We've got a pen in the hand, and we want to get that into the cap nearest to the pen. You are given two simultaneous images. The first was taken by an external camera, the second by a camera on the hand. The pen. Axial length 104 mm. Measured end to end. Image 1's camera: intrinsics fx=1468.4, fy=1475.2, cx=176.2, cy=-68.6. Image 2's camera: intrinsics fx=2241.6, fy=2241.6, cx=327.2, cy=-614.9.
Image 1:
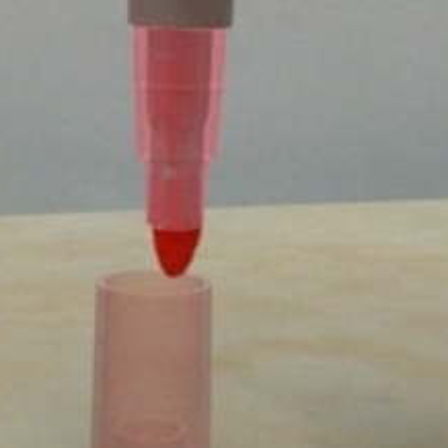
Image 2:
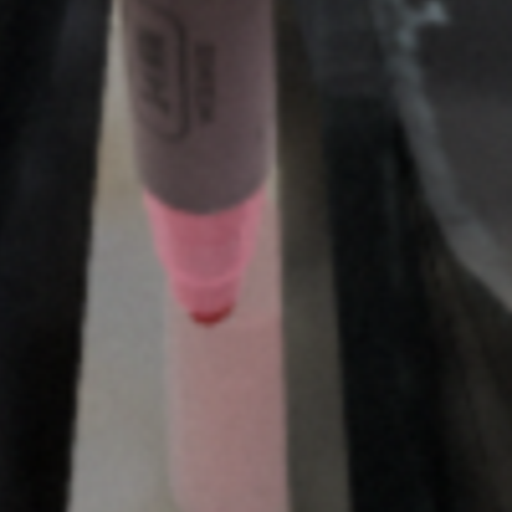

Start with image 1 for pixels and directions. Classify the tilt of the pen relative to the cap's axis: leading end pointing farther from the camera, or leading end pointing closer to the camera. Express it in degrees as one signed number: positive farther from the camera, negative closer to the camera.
0
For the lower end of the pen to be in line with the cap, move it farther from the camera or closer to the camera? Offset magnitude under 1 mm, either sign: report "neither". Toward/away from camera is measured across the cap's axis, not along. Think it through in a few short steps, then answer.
Image 1: leading end at [173, 278], cap at [154, 281]
Image 2: leading end at [206, 313], cap at [237, 258]
Let g be the gap along the axis, d the offset away from image 1's camera, and s the offset to the right in image 1
s ≈ 2.0 mm
In image 1 it looks 0.4 mm out along the axis: 0.98 g + 0.22 d = 0.4
In image 2 it looks -2.6 mm across the axis (right is positive): 0.68 d + 0.73 s = -2.6
Solving: g = 1.7 mm, d = -6.0 mm
So: Farther
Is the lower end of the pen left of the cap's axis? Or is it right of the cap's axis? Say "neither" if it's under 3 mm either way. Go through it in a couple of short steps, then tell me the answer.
Leading end at [173, 278], cap at [154, 281]
Gap along the axis ≈ 1.7 mm
Pushed straight in, it lands at [173, 294]
Its miss has a component of 19.2 px right
Scale that way ≈ 9.41 px/mm
Offset = 19.2 / 9.41 = 2.0 mm
So: neither
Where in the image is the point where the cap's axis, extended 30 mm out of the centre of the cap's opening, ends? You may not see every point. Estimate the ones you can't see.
[160, 3]
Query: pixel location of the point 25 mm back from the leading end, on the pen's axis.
[180, 37]
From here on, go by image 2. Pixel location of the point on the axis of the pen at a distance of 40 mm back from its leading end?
[202, 48]
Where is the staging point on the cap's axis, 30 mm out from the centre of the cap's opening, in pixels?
[238, 63]
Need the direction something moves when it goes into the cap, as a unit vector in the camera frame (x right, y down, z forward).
[-0.03, 0.76, 0.65]
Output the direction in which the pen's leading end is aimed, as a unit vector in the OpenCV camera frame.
[-0.03, 0.75, 0.66]
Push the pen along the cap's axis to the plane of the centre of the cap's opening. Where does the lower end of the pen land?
[207, 323]
